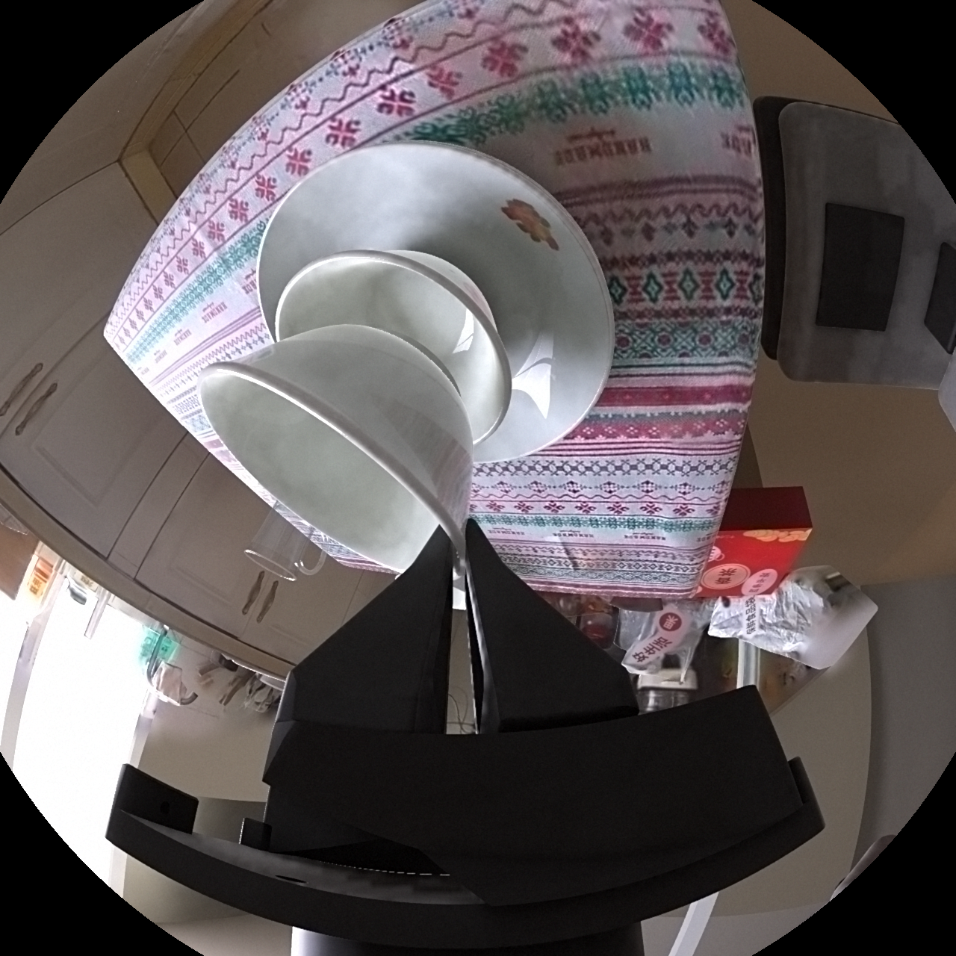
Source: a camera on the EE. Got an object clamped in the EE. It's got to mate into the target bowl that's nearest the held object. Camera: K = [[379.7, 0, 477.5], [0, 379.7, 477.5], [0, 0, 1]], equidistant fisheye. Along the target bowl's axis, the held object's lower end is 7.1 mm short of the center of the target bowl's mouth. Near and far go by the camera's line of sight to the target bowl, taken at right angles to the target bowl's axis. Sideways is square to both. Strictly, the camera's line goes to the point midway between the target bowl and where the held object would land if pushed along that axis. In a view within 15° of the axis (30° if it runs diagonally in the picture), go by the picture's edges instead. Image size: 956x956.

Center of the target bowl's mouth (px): (380, 372)
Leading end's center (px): (400, 385)
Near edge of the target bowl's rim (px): (436, 283)
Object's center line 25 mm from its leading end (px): (364, 430)
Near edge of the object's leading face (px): (425, 346)
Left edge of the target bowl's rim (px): (280, 313)
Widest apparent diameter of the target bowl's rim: 239 px
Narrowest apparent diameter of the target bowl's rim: 170 px
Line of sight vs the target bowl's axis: 48°
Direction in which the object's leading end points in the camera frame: [0.41, -0.77, 0.49]
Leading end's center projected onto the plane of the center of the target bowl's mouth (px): (407, 373)
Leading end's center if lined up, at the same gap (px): (373, 383)

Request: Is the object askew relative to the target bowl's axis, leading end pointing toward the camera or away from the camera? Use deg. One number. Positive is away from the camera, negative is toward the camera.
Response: -7

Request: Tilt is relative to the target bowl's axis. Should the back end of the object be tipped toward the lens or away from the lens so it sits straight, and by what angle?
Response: Toward the lens, 7°

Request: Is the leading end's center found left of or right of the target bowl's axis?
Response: Right

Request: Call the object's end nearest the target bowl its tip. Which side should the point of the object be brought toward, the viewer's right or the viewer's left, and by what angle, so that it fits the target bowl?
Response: The viewer's left, 7°

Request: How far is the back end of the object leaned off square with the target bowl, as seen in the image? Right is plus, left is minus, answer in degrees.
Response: -7°

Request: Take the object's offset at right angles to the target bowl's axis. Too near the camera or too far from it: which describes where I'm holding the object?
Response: Too near the camera.
